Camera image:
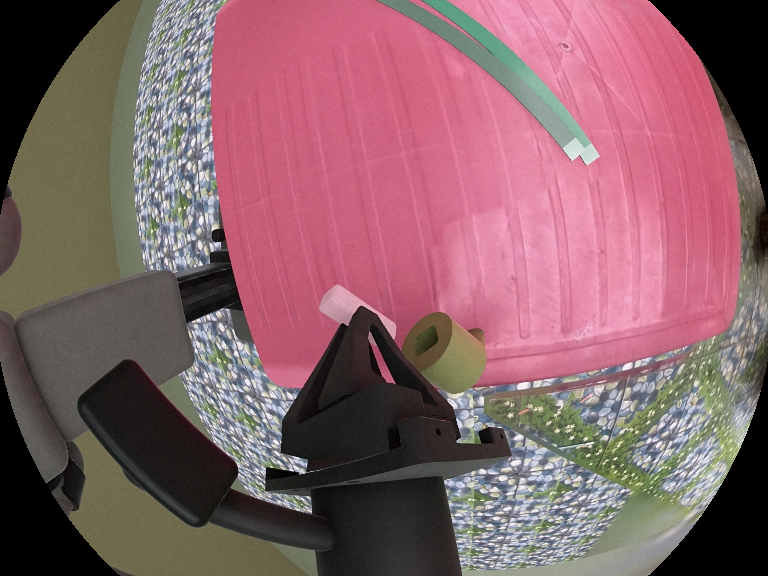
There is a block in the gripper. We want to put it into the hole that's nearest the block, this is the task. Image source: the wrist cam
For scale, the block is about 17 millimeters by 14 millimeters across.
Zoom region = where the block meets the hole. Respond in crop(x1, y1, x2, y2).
crop(300, 270, 460, 430)
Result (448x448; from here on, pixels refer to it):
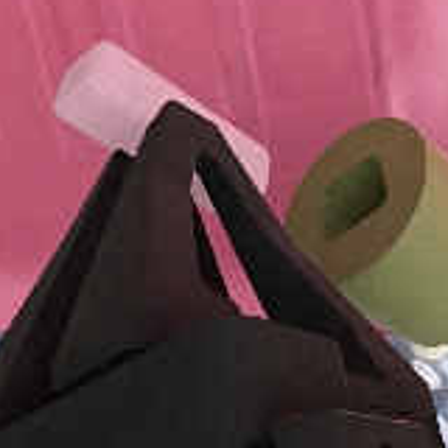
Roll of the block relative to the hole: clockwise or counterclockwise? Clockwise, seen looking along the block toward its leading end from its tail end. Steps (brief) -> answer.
Across its leading end, its midline runs from (245, 209) to (250, 165)
Matched to the hole, that would run from (249, 206) to (246, 168)
So it's rolled about 12° clockwise
So: Clockwise
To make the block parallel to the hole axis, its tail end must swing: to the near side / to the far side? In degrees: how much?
Far side, 1°
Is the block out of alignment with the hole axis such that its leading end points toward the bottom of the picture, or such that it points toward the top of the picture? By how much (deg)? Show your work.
Leading end at (248, 186)
50 mm back along its center line: (74, 72)
If it were straight, that would be at (75, 70)
The difference has a component of 2.5 px toward the bottom of the picture
At about 4.76 px/mm, that's 2.5 / 4.76 = 0.5 mm
Its tail end leans asin(0.5 / 50) = 1° that way, so its leading end points toward the top of the picture
So: Up, 1°
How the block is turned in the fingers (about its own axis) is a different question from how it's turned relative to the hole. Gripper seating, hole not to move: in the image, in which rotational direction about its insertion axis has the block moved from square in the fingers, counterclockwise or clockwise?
Clockwise
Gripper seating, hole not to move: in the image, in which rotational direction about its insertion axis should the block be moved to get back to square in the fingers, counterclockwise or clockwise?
Counterclockwise
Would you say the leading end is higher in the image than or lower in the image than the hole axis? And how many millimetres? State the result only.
Lower, 11.7 mm
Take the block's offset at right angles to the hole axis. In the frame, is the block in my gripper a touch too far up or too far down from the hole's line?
down
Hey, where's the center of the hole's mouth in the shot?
(350, 198)
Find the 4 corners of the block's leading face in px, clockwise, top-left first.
(228, 178), (274, 151), (270, 196), (222, 221)
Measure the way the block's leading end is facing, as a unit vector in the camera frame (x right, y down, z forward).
[0.73, 0.55, 0.41]
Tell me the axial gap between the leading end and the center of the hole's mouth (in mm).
26.9 mm
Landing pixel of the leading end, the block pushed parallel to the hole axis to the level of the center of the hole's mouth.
(324, 236)
